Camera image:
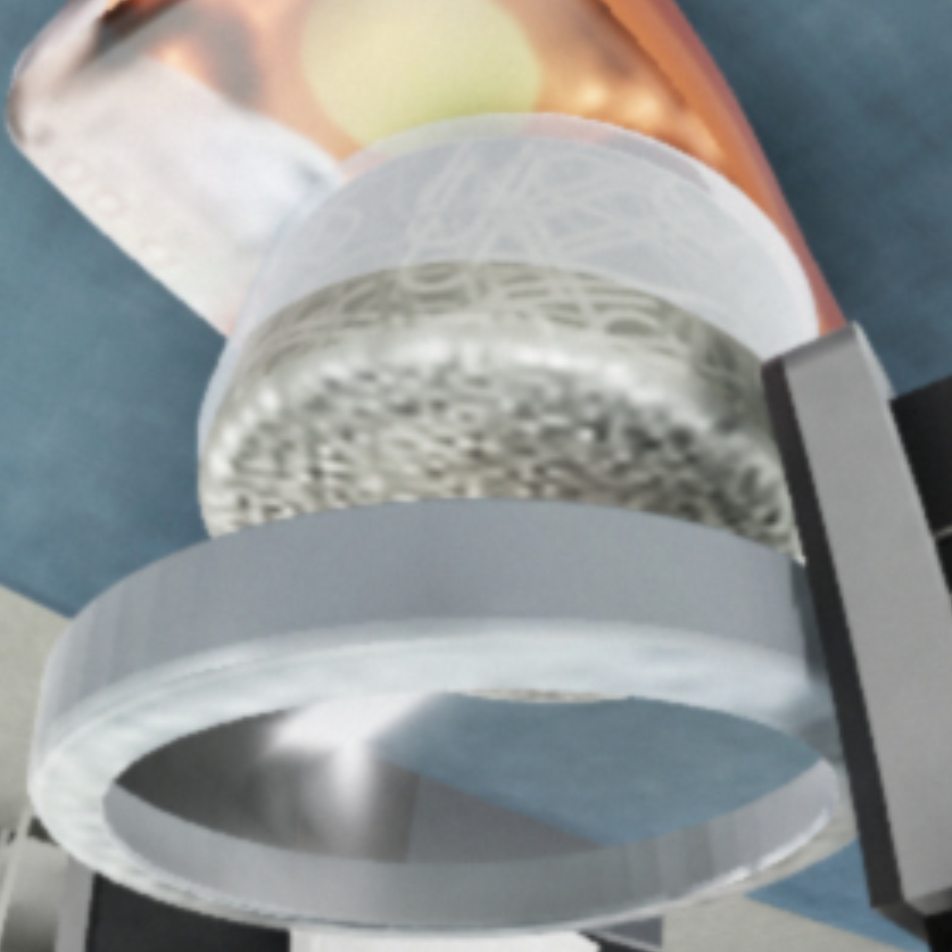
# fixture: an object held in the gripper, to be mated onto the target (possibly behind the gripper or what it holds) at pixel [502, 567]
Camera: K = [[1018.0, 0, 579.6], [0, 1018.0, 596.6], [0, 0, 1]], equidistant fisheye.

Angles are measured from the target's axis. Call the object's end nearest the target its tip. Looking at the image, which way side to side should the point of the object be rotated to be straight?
Right
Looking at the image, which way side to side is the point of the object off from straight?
Left
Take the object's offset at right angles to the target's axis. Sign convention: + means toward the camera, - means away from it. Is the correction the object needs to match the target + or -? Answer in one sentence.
The correction is -.
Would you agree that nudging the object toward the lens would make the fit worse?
Yes
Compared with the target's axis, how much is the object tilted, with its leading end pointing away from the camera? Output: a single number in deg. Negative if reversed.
0
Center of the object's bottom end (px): [467, 749]
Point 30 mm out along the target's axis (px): [459, 899]
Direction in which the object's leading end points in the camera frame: [-0.08, -0.85, 0.52]
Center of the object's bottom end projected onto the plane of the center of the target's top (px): [497, 535]
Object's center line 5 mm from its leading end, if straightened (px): [458, 811]
